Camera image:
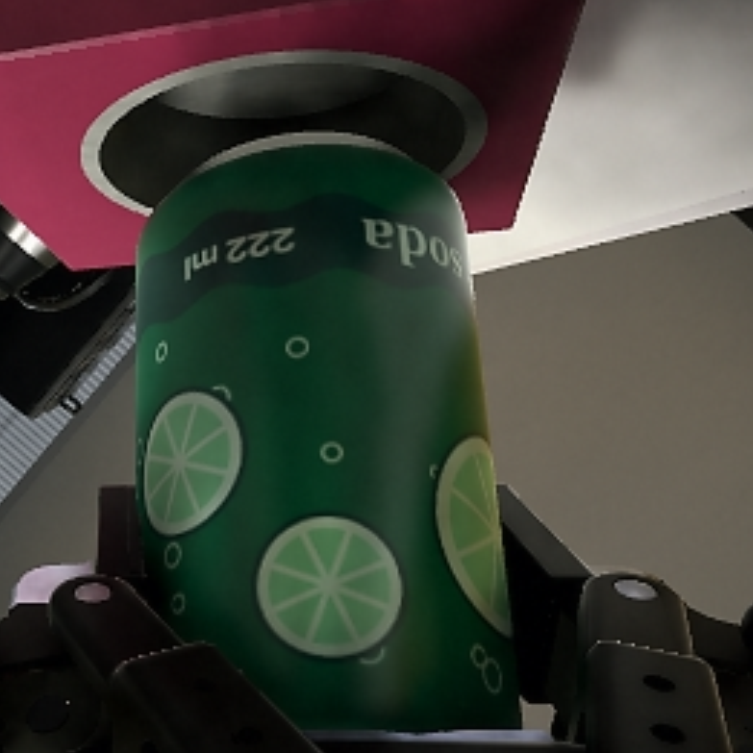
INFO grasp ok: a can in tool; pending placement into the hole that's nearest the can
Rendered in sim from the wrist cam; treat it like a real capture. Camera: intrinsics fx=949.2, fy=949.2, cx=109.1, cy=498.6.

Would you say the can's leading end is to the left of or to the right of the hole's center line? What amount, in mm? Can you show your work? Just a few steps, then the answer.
Leading end at [293, 214], hole at [276, 158]
Gap along the axis ≈ 5.3 mm
Pushed straight in, it lands at [292, 186]
Its miss has a component of 16.1 px to the right
Scale that way ≈ 5.69 px/mm
Offset = 16.1 / 5.69 = 2.8 mm
Final answer: 2.8 mm right
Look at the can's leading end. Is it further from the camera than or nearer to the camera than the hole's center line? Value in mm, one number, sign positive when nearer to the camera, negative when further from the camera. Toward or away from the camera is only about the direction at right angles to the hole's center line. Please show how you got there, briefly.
Leading end at [293, 214], hole at [276, 158]
Gap along the axis ≈ 5.3 mm
Pushed straight in, it lands at [292, 186]
Its miss has a component of 29.3 px further from the camera
Scale that way ≈ 2.33 px/mm
Offset = 29.3 / 2.33 = 12.6 mm
Final answer: -12.6
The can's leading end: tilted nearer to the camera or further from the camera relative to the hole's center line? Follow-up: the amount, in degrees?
12 degrees further
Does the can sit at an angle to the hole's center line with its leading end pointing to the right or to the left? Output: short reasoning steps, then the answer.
Leading end at [293, 214]
50 mm back along its center line: [307, 471]
If it were straight, that would be at [295, 483]
The difference has a component of 11.4 px to the right
At about 5.82 px/mm, that's 11.4 / 5.82 = 2.0 mm
Its tail end leans asin(2.0 / 50) = 2° that way, so its leading end points to the left
Final answer: Left
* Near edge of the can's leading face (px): [292, 128]
